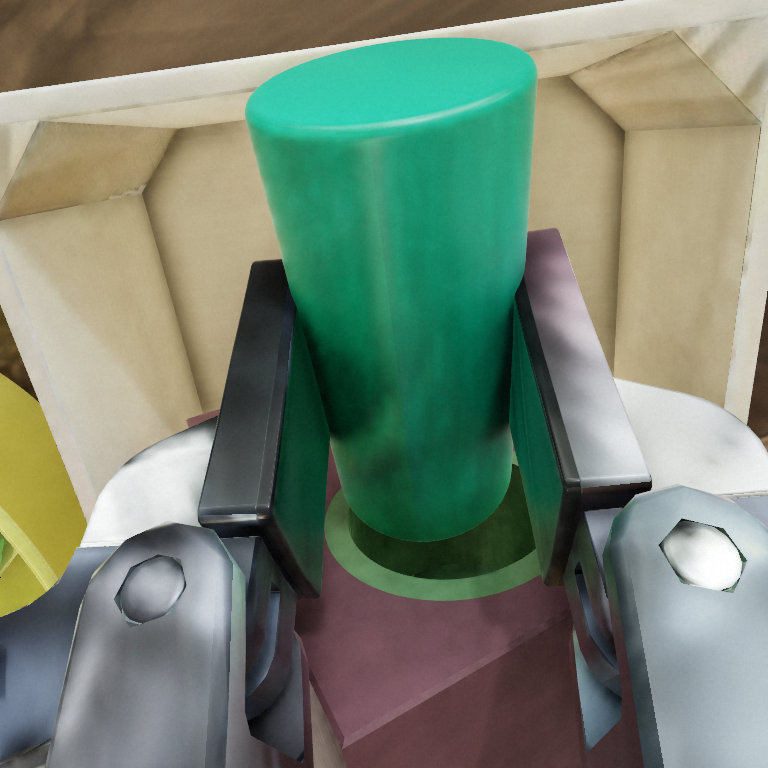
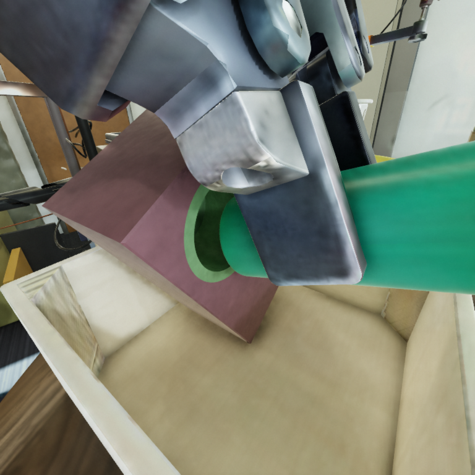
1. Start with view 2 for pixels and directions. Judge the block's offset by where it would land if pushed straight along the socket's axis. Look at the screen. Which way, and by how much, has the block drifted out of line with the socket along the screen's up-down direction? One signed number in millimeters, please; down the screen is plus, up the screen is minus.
+2 mm
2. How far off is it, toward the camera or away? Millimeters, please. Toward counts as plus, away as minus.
-5 mm
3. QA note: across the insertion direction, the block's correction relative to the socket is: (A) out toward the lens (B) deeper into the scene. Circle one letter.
A
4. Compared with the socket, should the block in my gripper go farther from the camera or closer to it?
It should go closer to the camera.
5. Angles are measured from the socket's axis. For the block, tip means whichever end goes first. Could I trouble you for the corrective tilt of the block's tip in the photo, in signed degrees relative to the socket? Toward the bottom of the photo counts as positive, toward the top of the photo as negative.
-17°
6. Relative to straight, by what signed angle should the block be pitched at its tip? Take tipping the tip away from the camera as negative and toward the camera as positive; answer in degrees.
+10°
